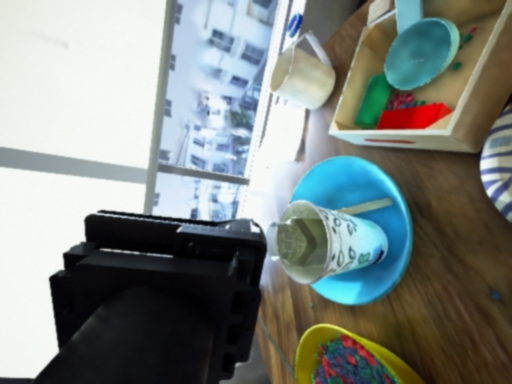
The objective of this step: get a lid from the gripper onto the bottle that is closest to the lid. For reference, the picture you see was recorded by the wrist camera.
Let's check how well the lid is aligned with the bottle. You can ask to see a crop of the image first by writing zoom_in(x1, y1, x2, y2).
zoom_in(210, 180, 310, 280)
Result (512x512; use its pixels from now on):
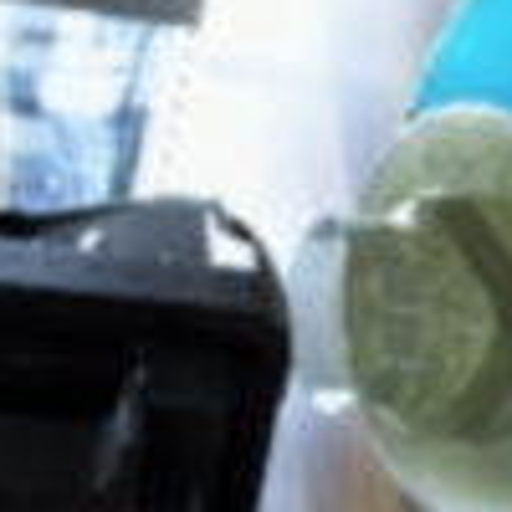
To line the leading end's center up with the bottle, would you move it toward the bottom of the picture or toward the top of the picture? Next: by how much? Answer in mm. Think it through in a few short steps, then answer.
Leading end at (226, 320), bottle at (330, 311)
Gap along the axis ≈ 15.9 mm
Pushed straight on, it lands at (293, 321)
Its miss has a component of 10.0 px toward the bottom of the picture
Scale that way ≈ 5.0 px/mm
Offset = 10.0 / 5.0 = 2.0 mm
So: Up, 2.0 mm
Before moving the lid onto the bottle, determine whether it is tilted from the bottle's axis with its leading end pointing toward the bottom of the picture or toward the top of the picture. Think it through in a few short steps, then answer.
Leading end at (226, 320)
10 mm back along its center line: (185, 328)
If it were straight, that would be at (182, 320)
The difference has a component of 8.2 px toward the bottom of the picture
At about 5.17 px/mm, that's 8.2 / 5.17 = 1.6 mm
Its rear end leans asin(1.6 / 10) = 9° that way, so its leading end points toward the top of the picture
So: Up
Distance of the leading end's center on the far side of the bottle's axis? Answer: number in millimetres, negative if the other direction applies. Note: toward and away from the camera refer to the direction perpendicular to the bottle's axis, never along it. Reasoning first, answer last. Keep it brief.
Leading end at (226, 320), bottle at (330, 311)
Gap along the axis ≈ 15.9 mm
Pushed straight on, it lands at (293, 321)
Its miss has a component of 36.4 px to the far side
Scale that way ≈ 2.47 px/mm
Offset = 36.4 / 2.47 = 14.7 mm
So: 14.7
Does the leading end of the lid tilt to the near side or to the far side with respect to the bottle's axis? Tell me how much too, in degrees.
Far side, 7°
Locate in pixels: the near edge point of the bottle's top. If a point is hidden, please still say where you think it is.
(386, 312)
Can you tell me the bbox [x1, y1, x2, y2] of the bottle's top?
[283, 215, 385, 414]
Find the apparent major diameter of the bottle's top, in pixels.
200 px
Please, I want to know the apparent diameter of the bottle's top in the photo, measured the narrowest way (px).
102 px
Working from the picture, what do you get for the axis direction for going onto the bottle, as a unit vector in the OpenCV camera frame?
[0.90, 0.13, 0.42]
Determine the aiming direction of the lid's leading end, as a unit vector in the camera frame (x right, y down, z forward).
[0.83, 0.01, 0.56]
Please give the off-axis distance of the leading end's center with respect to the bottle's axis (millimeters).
14.9 mm
